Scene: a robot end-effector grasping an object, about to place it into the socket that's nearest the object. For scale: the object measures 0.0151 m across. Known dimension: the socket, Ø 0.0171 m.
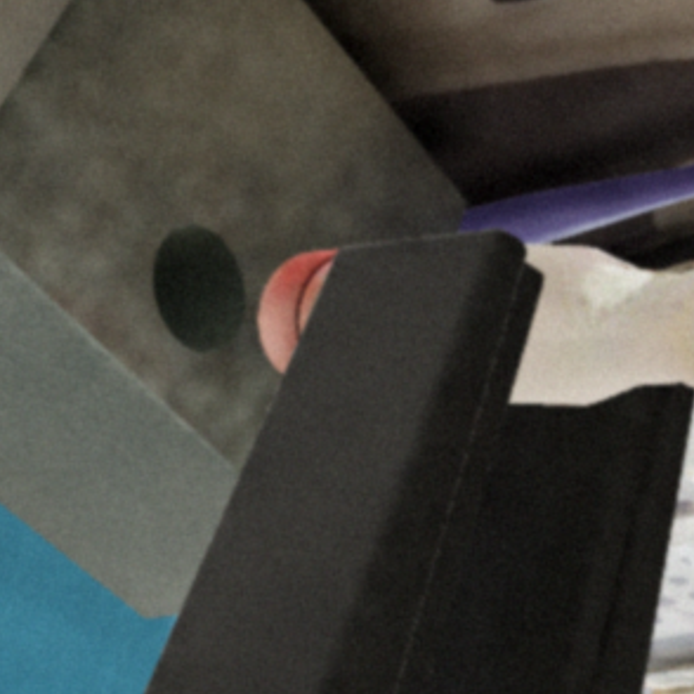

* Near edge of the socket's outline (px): [155, 300]
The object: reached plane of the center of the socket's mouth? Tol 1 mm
No
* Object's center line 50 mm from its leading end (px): [619, 325]
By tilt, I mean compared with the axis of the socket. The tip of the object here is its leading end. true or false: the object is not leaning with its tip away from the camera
false
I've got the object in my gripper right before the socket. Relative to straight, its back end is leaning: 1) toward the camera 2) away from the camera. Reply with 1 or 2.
1
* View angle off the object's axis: 33°
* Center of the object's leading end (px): [307, 317]
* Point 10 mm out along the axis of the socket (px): [258, 271]
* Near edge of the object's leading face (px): [251, 329]
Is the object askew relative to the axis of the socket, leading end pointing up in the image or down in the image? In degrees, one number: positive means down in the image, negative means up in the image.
-8
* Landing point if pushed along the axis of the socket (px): [154, 357]
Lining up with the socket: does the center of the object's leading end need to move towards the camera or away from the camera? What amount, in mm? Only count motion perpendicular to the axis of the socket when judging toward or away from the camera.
Away, 11 mm
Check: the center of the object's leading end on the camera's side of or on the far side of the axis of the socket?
Camera's side
